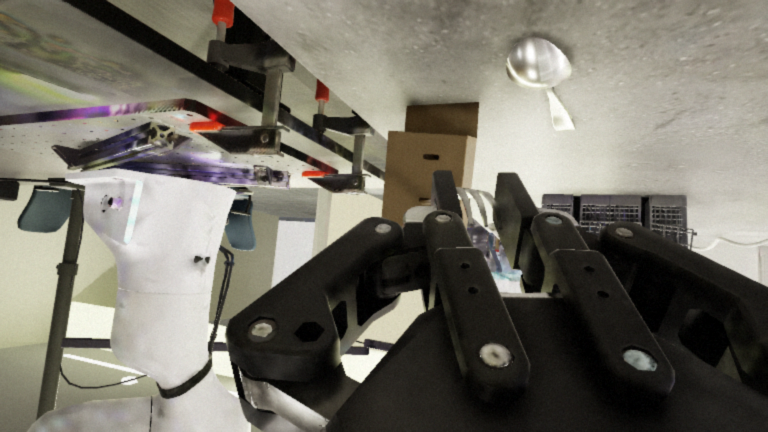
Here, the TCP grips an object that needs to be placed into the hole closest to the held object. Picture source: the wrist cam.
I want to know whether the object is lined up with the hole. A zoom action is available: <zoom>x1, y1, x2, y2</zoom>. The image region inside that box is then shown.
<zoom>350, 160, 450, 260</zoom>
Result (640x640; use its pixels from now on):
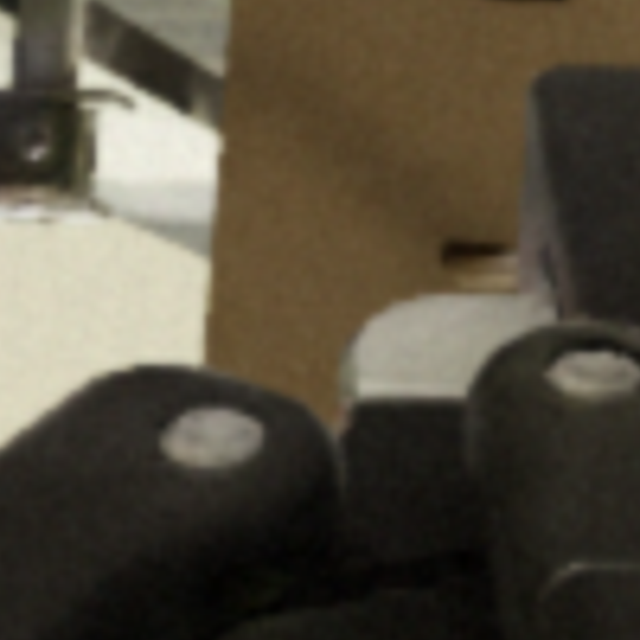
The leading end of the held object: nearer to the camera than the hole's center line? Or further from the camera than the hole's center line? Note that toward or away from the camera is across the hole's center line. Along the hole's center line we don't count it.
further
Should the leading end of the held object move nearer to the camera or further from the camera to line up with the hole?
nearer
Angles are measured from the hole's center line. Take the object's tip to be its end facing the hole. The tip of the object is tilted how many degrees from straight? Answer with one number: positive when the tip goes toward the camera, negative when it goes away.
-24°
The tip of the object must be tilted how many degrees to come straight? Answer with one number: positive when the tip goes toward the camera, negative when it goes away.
+24°
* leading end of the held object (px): (481,281)
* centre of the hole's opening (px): (491,263)
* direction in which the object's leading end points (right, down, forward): [-0.02, 0.01, 1.00]
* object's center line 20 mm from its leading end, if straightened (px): (433,296)
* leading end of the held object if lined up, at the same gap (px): (489,263)
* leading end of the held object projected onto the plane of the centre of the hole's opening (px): (484,280)
